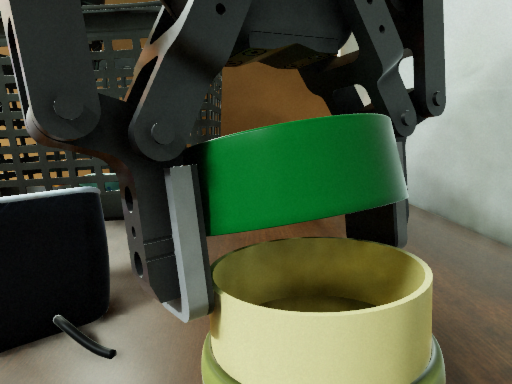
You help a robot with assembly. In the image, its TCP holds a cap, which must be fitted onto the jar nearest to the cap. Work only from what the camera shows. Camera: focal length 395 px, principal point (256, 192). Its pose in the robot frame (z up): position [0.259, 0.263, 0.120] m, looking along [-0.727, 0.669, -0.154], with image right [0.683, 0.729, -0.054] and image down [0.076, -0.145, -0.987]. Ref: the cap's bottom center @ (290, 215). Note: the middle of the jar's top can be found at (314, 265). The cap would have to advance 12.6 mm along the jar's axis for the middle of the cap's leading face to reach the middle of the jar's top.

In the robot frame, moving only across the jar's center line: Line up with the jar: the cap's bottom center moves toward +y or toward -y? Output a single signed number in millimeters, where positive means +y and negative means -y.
-3.1
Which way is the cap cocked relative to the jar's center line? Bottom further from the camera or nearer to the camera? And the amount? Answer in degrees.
9.1° nearer
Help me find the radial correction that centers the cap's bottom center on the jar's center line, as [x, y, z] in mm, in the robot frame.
[11.3, -3.1, 0.0]
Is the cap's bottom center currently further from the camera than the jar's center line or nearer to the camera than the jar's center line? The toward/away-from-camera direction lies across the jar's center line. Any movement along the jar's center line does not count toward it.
Further
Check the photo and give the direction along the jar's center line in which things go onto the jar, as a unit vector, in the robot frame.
[0.00, 0.00, -1.00]
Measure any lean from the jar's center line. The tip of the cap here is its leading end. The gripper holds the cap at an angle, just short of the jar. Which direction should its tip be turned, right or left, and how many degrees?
Left, 8.1 degrees
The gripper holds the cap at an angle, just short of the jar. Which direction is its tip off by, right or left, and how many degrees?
Right, 8.1 degrees
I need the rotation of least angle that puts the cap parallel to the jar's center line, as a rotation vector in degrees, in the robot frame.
[1, 12, 0]
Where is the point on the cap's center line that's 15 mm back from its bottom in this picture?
(281, 167)
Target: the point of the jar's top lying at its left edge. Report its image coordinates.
(208, 267)
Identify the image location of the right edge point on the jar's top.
(428, 263)
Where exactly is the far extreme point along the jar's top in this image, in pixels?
(311, 236)
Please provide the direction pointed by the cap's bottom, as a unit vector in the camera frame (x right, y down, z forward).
[0.18, 0.98, -0.02]
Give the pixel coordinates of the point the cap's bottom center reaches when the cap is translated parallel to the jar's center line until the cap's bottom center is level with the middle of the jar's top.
(292, 255)
